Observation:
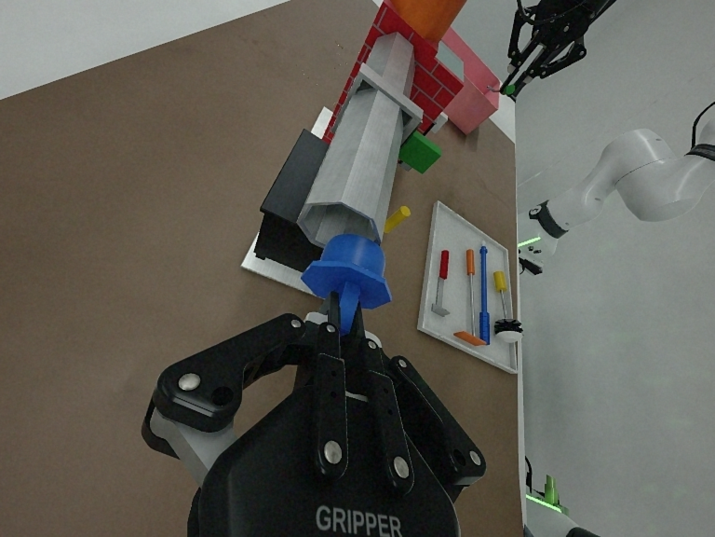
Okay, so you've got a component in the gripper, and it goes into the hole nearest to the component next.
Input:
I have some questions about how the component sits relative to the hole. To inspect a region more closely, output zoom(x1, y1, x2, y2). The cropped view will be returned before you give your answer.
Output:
zoom(260, 160, 440, 340)
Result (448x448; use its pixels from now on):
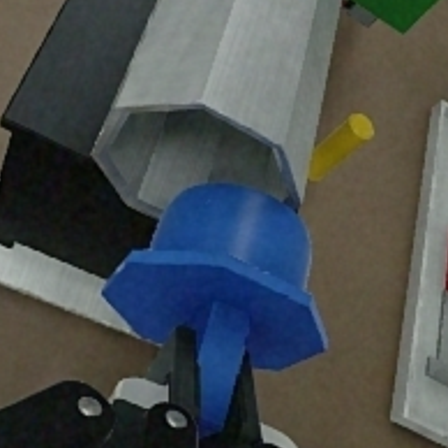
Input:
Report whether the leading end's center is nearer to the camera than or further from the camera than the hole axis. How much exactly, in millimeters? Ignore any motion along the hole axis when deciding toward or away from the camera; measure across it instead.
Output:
Further, 17.6 mm
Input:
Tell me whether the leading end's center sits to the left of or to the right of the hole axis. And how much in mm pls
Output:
Right, 16.3 mm
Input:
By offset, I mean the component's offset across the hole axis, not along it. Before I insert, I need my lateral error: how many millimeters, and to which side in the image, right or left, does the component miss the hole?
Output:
16.3 mm, right
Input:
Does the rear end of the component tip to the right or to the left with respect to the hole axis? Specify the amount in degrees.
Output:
Left, 1 degree
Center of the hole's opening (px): [196, 180]
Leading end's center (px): [238, 230]
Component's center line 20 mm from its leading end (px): [223, 284]
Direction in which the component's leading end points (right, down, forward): [0.22, -0.84, 0.50]
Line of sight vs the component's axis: 57 degrees
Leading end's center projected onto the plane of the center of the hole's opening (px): [239, 227]
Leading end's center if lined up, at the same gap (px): [195, 183]
